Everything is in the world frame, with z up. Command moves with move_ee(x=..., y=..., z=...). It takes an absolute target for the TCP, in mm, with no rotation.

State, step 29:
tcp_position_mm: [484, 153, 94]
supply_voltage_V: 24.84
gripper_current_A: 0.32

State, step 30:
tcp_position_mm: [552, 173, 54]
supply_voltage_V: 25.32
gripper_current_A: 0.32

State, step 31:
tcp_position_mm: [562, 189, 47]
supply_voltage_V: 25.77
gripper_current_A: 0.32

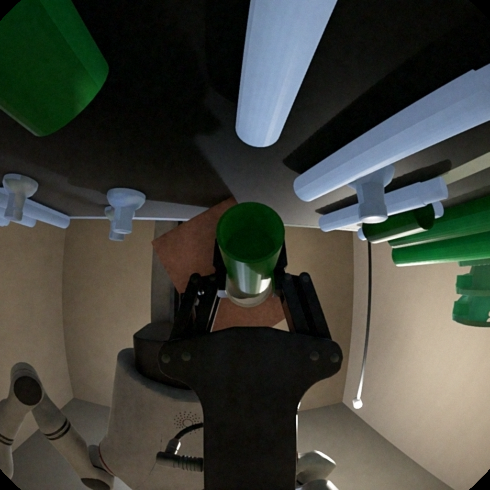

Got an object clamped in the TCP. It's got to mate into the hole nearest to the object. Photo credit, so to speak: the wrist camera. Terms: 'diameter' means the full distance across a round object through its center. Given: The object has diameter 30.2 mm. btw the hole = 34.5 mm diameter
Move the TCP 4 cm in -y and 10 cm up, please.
move_ee(x=562, y=149, z=147)
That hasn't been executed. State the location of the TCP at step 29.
[484, 153, 94]
